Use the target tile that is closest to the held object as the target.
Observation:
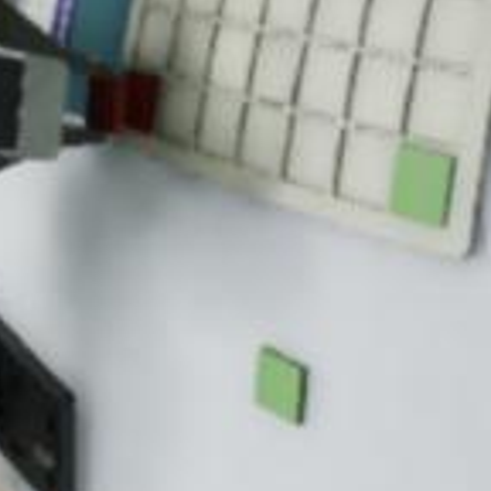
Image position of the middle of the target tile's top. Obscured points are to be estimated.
(137, 100)
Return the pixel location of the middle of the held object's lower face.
(109, 104)
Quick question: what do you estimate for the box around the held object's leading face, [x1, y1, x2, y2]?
[92, 74, 127, 136]
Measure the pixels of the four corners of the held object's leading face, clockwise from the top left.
(97, 74), (127, 78), (122, 136), (92, 130)
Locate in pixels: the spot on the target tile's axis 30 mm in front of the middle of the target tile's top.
(88, 93)
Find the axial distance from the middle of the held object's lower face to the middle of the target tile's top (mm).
11.8 mm
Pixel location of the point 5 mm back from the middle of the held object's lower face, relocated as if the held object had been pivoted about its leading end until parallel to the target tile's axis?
(101, 103)
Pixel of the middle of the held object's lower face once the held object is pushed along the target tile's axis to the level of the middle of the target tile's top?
(127, 107)
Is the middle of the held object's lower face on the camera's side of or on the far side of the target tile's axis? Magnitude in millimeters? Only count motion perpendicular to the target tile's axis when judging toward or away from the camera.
Can't tell exactly from this view: probably between 1.0 mm to the far side and 13.0 mm to the far side. I'd look again from closer, or from another side.
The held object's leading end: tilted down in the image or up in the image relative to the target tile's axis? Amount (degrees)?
0 degrees
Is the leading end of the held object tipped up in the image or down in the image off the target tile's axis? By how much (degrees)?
0 degrees
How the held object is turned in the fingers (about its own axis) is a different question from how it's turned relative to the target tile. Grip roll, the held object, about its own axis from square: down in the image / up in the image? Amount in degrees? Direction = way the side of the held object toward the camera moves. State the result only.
up, 2 degrees
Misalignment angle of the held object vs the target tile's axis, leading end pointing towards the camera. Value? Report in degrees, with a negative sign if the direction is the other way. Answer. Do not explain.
-2
